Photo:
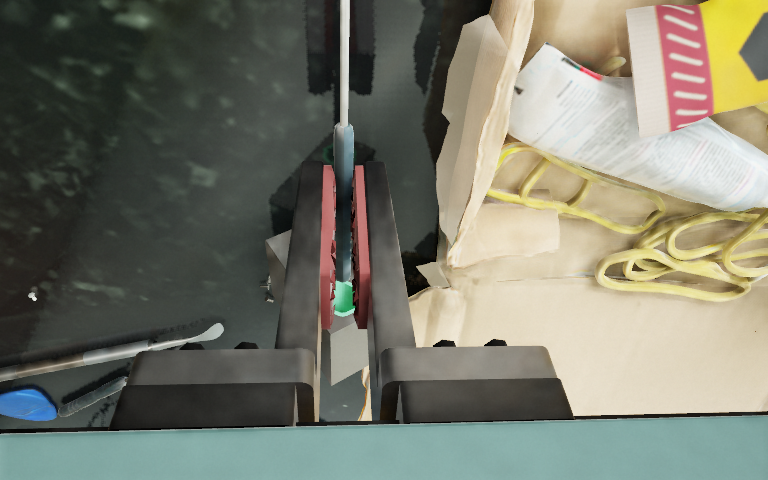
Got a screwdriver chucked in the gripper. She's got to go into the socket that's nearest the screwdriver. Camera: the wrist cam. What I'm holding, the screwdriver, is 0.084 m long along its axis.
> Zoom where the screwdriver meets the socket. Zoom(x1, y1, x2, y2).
zoom(270, 190, 440, 360)
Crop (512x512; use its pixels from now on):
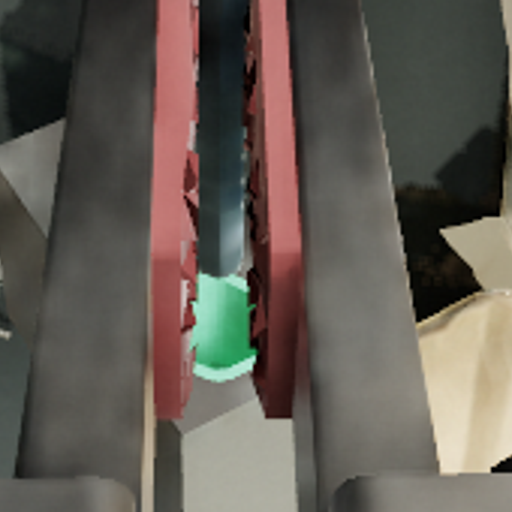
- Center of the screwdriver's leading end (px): (218, 267)
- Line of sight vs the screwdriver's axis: 43 deg
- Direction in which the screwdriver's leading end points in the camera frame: [-0.06, 0.72, 0.69]
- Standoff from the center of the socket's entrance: 7.1 mm
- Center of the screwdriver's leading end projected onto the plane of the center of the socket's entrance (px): (218, 311)
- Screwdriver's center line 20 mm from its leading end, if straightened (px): (219, 127)
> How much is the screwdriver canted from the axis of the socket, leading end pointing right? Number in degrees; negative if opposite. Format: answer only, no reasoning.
0
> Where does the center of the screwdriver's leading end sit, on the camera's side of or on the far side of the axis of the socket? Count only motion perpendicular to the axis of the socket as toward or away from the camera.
Far side
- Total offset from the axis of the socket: 1.5 mm
